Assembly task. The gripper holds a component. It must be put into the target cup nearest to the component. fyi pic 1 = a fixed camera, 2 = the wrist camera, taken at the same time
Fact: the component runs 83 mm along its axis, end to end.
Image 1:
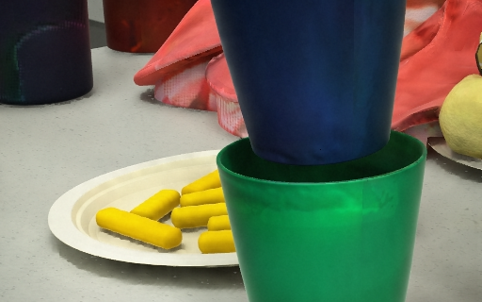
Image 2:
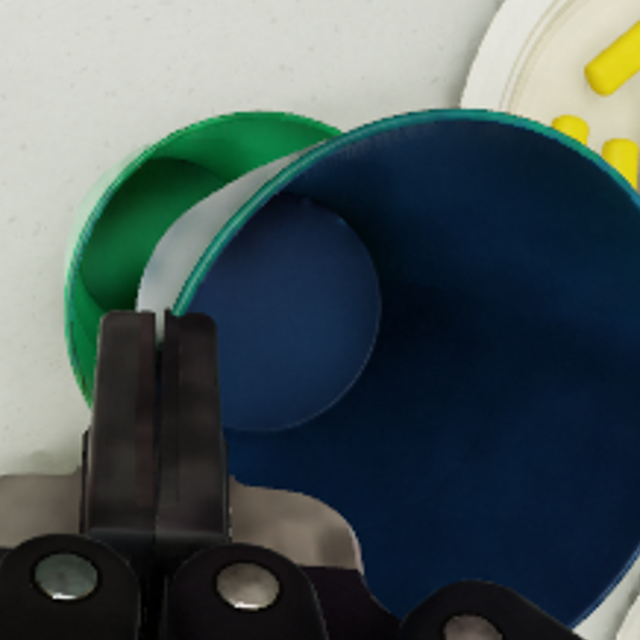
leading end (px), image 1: [320, 143]
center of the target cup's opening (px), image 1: [321, 152]
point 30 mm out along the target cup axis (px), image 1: [317, 73]
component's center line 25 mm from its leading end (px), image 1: [315, 78]
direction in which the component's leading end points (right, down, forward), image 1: [0.09, 0.94, 0.32]
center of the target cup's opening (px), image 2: [259, 308]
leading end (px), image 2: [263, 312]
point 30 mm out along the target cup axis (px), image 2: [315, 344]
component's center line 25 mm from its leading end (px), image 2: [305, 337]
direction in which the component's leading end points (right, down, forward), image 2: [-0.28, -0.08, 0.96]
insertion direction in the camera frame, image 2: [-0.32, -0.12, 0.94]
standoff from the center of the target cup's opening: 3.6 mm
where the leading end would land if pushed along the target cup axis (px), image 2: [257, 308]
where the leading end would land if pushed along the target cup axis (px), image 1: [321, 152]
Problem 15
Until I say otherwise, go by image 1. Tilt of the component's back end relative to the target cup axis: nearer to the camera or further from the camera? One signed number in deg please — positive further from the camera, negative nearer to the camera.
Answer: -3
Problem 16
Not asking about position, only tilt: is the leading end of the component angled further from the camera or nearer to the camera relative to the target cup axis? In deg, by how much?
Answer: 3° further
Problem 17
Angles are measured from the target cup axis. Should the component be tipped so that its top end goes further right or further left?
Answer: right
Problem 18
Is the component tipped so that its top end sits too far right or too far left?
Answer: left
